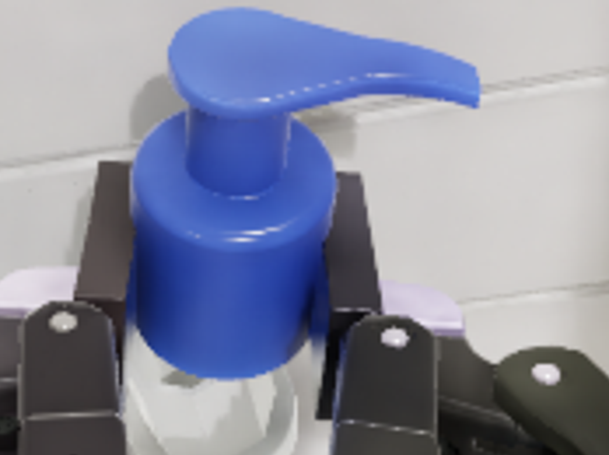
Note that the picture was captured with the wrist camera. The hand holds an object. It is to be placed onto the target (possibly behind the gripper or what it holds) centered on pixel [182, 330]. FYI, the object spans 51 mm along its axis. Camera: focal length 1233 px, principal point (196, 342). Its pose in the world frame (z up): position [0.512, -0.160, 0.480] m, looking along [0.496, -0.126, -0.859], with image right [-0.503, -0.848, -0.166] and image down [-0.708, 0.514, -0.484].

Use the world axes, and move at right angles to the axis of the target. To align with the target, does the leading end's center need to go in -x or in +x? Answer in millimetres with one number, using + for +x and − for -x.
+4
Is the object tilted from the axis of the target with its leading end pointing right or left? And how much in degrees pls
Left, 13.3 deg
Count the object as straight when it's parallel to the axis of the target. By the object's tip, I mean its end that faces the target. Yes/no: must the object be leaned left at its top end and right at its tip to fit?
yes
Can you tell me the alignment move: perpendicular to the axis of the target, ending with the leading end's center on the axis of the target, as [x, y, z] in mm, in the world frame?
[4.3, 6.8, 0.0]
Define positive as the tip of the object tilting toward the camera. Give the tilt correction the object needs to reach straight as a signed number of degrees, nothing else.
-5.5
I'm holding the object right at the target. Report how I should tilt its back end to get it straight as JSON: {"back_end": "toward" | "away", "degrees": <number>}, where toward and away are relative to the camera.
{"back_end": "toward", "degrees": 5.5}
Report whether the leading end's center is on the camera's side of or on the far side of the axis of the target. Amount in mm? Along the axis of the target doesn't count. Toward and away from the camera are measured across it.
Camera's side, 2 mm
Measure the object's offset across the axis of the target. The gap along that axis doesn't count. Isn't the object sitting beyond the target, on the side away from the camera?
No
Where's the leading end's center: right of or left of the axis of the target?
Right
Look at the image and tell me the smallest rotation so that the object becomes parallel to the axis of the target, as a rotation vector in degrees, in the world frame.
[-14, -2, 0]
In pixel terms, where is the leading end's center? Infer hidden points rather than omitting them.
(223, 305)
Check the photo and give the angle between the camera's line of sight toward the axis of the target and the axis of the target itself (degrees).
31.5 deg
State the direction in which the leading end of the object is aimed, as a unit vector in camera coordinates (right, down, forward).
[-0.03, 0.62, 0.79]
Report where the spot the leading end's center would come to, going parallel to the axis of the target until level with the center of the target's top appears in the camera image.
(230, 327)
